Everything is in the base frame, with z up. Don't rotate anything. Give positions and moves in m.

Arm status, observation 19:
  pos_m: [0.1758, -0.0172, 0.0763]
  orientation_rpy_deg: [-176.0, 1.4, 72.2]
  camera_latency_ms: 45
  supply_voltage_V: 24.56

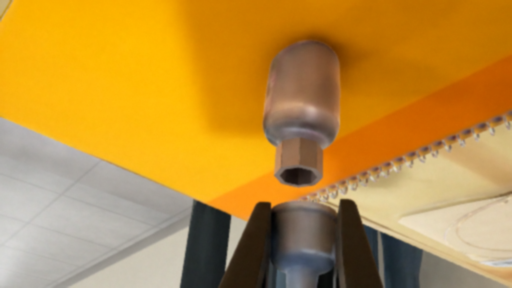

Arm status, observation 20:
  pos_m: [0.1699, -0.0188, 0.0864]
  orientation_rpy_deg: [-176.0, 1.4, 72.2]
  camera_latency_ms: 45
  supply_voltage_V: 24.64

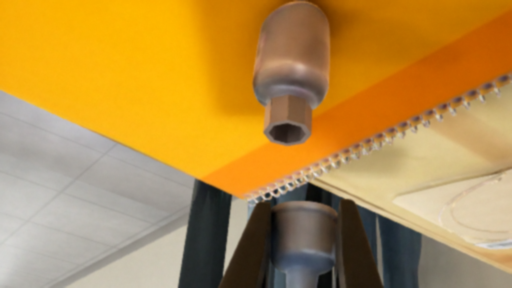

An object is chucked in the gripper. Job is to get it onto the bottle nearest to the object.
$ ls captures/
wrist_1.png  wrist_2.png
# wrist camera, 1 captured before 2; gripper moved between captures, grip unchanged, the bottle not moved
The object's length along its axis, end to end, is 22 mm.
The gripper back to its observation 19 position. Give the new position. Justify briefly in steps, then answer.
Now at [0.1699, -0.0188, 0.0864]
Move by [0.0059, 0.0016, -0.0101]
x: 0.1699 + 0.0059 = 0.1758
y: -0.0188 + 0.0016 = -0.0172
z: 0.0864 - 0.0101 = 0.0763
Answer: [0.1758, -0.0172, 0.0763]
